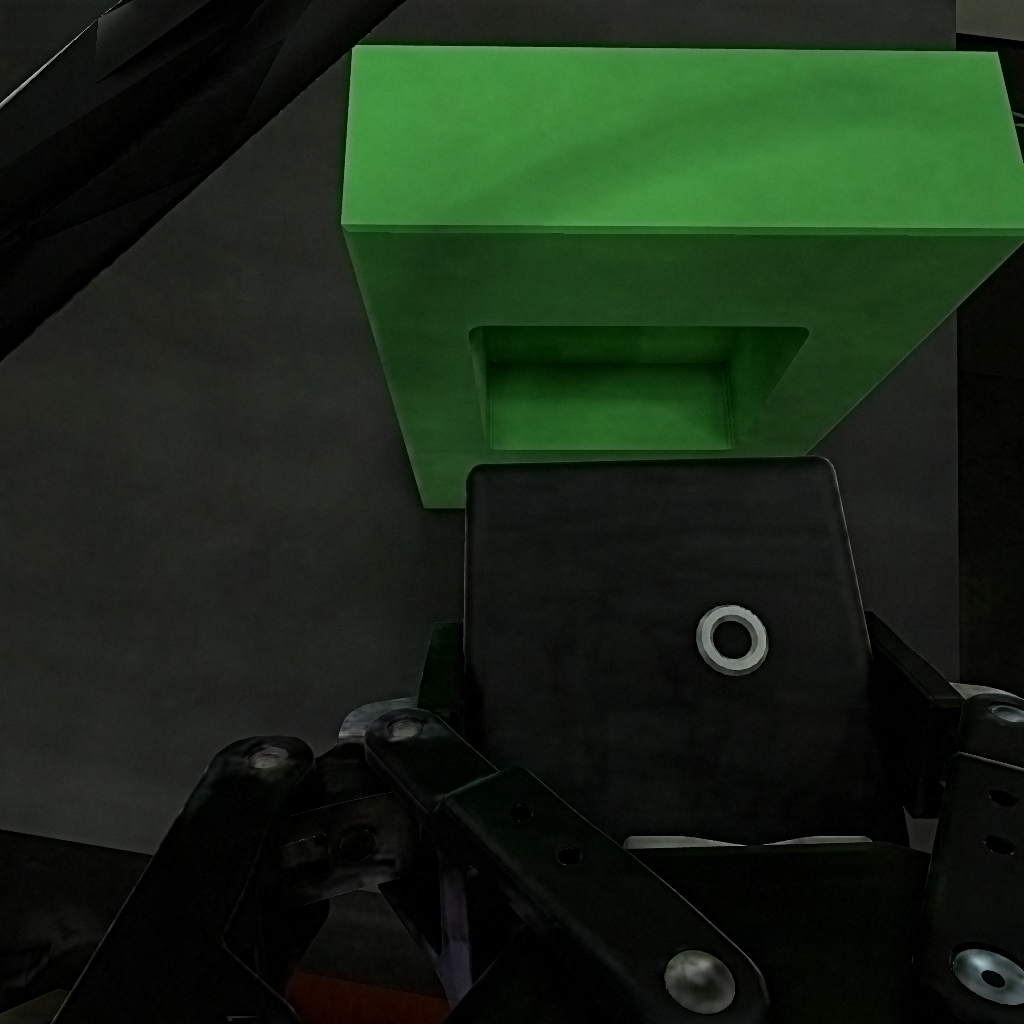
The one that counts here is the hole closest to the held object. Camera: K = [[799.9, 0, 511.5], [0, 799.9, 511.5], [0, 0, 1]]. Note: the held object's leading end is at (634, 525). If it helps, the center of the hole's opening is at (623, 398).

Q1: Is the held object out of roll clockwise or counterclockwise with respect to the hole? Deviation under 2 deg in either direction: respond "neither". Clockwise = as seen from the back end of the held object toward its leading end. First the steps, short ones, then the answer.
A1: Across its leading end, its midline runs from (478, 528) to (789, 521)
Matched to the hole, that would run from (478, 527) to (788, 522)
So it's rolled about 1° counterclockwise
So: neither

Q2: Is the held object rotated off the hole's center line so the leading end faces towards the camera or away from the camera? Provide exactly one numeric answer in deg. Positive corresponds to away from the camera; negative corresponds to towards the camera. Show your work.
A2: If it were straight, the held object would be seen about 74° from end-on
It's seen about 67° from end-on
Its back end leans 74 - 67 = 7° towards the camera, so its leading end points away from the camera
So: 7

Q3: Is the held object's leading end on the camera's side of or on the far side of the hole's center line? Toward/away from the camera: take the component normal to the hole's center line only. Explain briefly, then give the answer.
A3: Leading end at (634, 525), hole at (623, 398)
Gap along the axis ≈ 35.9 mm
Pushed straight in, it lands at (627, 388)
Its miss has a component of 10.0 px towards the camera
Scale that way ≈ 1.67 px/mm
Offset = 10.0 / 1.67 = 6.0 mm
So: Camera's side

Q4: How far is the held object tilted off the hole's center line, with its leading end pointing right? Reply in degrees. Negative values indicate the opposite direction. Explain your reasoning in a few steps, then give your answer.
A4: Leading end at (634, 525)
50 mm back along its center line: (655, 740)
If it were straight, that would be at (646, 743)
The difference has a component of 9.1 px right
At about 4.68 px/mm, that's 9.1 / 4.68 = 1.9 mm
Its back end leans asin(1.9 / 50) = 2° that way, so its leading end points left
So: -2

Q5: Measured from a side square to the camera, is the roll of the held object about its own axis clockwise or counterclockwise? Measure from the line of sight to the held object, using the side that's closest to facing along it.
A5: Clockwise
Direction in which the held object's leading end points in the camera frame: [-0.02, -0.91, 0.42]
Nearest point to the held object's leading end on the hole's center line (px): (630, 531)
